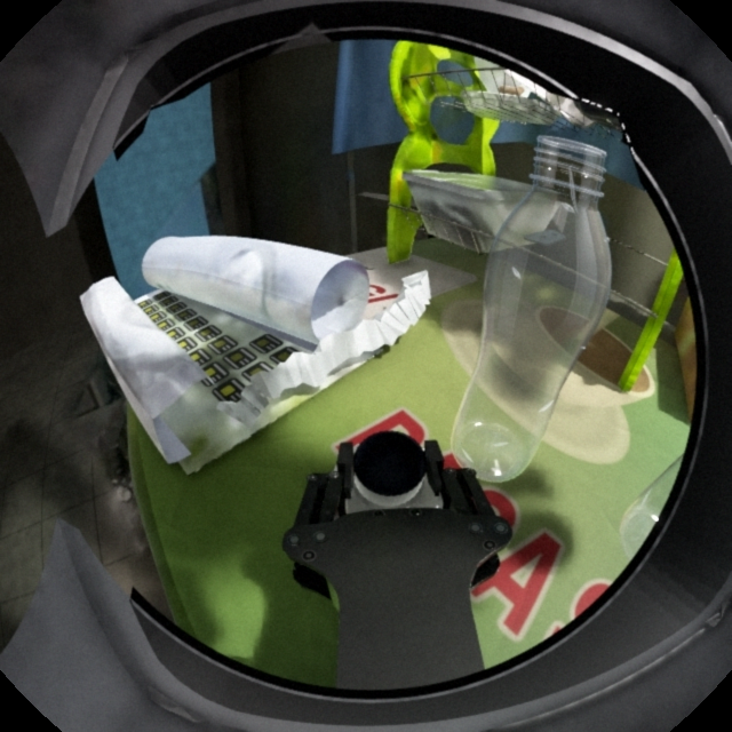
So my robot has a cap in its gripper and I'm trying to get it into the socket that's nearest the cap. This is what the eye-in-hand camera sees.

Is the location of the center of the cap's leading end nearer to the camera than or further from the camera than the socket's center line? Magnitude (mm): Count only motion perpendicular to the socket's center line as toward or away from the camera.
Nearer, 0.8 mm

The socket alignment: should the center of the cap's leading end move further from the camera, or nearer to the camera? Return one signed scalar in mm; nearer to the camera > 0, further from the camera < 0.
-0.8

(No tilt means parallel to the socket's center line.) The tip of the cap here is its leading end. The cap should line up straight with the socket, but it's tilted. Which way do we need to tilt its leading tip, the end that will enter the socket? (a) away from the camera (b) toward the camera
b

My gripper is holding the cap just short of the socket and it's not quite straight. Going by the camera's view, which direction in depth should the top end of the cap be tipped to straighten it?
Away from the camera
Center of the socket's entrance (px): (388,479)
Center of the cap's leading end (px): (388,475)
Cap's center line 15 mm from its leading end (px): (389,464)
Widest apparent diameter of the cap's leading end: 67 px
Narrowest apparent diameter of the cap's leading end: 60 px
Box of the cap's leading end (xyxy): [354, 446, 421, 506]
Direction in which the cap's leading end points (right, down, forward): [0.01, 0.68, 0.74]
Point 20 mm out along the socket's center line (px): (390,460)
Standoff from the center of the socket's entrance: 5.9 mm
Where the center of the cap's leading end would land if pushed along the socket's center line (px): (387,480)
